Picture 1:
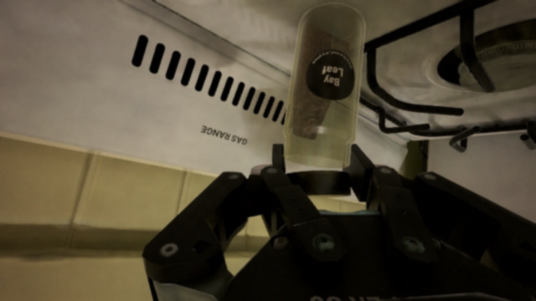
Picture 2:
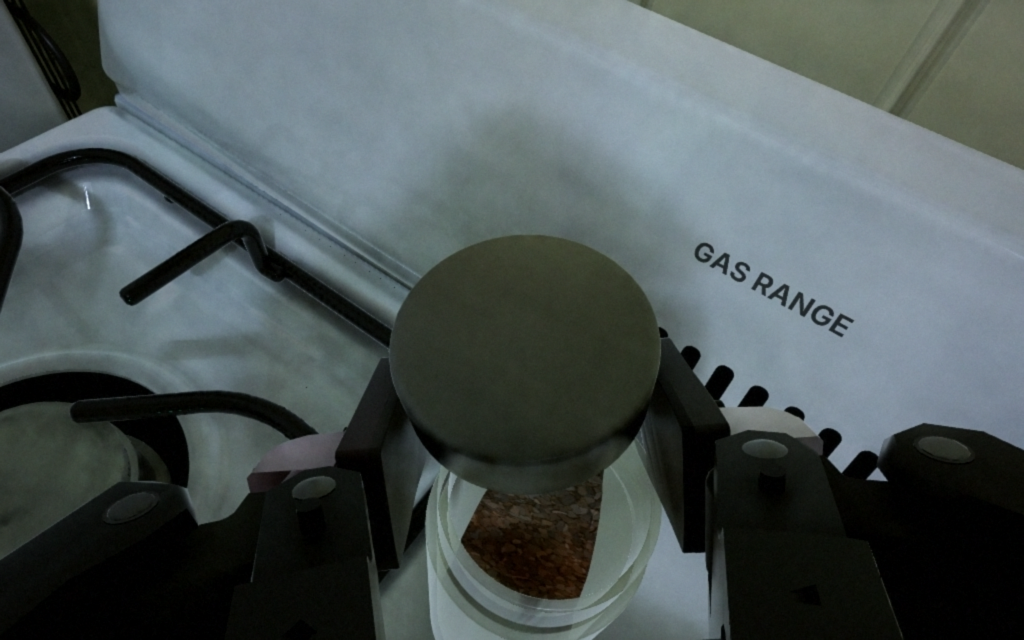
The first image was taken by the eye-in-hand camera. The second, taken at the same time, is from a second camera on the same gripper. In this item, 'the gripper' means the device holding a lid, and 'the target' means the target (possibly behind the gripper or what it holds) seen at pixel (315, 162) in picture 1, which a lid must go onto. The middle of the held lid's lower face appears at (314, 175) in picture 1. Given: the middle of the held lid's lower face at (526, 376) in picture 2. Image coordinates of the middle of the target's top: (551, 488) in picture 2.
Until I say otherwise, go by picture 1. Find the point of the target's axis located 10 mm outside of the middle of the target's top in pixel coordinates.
(313, 179)
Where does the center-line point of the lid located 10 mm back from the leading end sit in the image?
(315, 190)
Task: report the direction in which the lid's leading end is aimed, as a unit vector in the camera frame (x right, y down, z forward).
[-0.01, -0.97, 0.22]
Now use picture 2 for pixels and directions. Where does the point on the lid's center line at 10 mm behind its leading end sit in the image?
(524, 346)
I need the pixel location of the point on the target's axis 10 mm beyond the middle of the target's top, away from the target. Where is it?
(560, 464)
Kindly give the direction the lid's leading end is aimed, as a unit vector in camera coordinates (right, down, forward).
[0.06, 0.56, 0.83]
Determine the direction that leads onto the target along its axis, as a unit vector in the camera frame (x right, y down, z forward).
[-0.10, 0.60, 0.80]
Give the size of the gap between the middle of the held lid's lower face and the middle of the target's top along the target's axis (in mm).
5.3 mm
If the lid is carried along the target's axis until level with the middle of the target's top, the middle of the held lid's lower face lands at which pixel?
(523, 391)
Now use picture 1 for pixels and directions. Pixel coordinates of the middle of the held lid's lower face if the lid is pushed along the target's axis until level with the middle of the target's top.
(315, 167)
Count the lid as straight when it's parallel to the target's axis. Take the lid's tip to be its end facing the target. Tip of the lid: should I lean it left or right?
Right.
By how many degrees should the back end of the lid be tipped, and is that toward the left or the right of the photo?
9.5°, toward the left.
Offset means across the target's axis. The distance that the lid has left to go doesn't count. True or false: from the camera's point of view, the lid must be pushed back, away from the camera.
False
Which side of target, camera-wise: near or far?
Far.
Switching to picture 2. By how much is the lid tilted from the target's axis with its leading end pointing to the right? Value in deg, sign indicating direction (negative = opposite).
+7.9
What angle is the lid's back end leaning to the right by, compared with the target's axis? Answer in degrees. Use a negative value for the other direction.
-7.9
